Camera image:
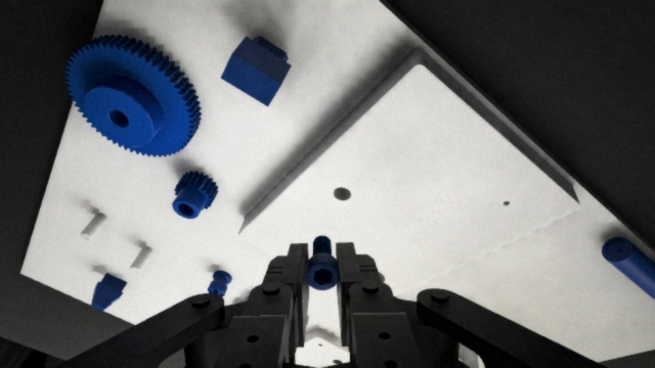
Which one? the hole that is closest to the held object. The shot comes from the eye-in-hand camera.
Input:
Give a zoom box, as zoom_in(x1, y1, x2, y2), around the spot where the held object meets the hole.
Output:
zoom_in(230, 160, 410, 340)
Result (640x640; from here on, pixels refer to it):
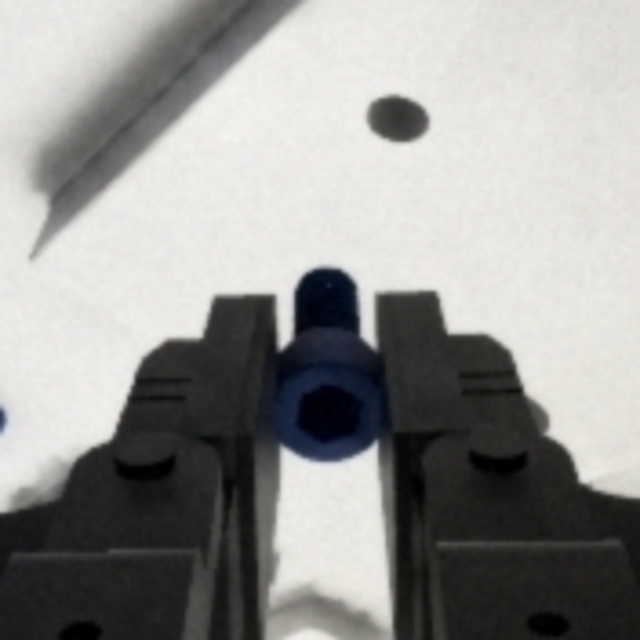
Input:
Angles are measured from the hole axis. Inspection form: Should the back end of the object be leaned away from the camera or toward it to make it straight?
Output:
The back end should be leaned 26° away from the camera.
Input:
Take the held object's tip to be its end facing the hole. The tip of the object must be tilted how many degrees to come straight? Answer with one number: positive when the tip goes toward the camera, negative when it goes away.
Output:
+26°
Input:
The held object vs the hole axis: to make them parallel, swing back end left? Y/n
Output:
yes
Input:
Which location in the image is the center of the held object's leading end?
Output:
[326, 294]
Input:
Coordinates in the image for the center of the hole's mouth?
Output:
[396, 119]
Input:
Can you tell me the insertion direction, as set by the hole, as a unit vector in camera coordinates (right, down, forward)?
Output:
[0.17, -0.67, 0.72]
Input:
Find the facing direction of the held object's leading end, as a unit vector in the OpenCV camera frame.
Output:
[-0.02, -0.32, 0.95]
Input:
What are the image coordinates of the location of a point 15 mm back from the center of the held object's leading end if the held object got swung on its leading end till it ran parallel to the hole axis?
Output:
[303, 392]
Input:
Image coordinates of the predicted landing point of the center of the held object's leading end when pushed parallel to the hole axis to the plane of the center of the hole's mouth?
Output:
[366, 115]
